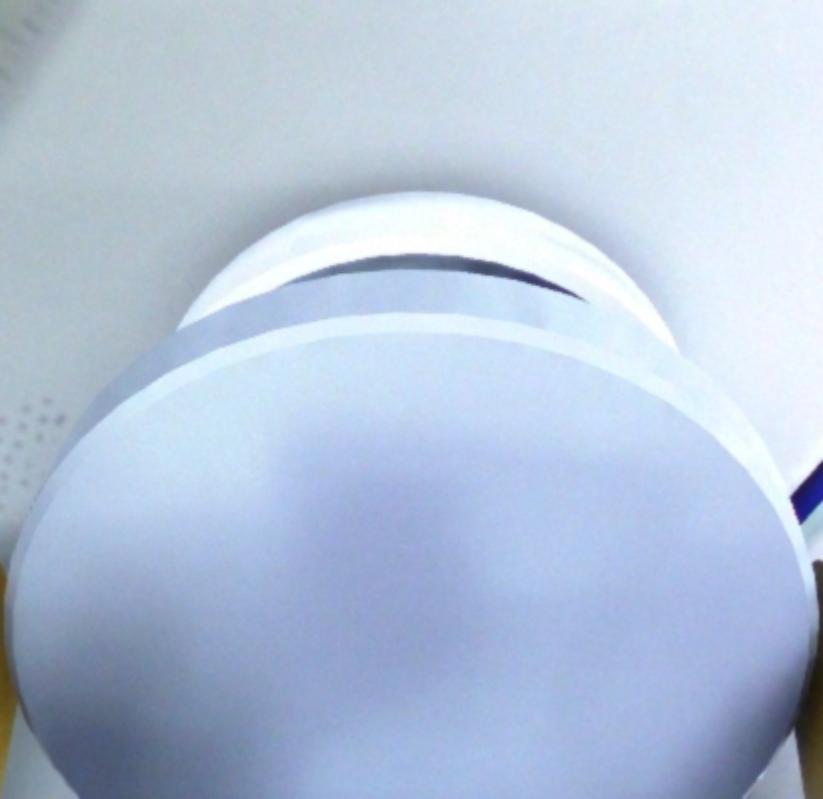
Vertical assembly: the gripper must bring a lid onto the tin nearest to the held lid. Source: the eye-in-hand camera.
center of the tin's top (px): (423, 537)
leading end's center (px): (418, 614)
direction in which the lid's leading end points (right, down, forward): [-0.04, -0.52, 0.85]
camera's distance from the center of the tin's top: 14.4 cm
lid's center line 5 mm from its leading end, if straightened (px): (417, 643)
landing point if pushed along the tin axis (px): (422, 509)
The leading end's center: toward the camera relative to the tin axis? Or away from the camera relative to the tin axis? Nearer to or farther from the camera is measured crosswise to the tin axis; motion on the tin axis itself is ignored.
toward
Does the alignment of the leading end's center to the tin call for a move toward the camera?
no
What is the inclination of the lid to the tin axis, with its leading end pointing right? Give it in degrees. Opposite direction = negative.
0
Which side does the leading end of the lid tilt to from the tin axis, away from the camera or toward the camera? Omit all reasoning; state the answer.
toward
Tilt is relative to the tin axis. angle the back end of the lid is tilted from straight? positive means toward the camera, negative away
-10°
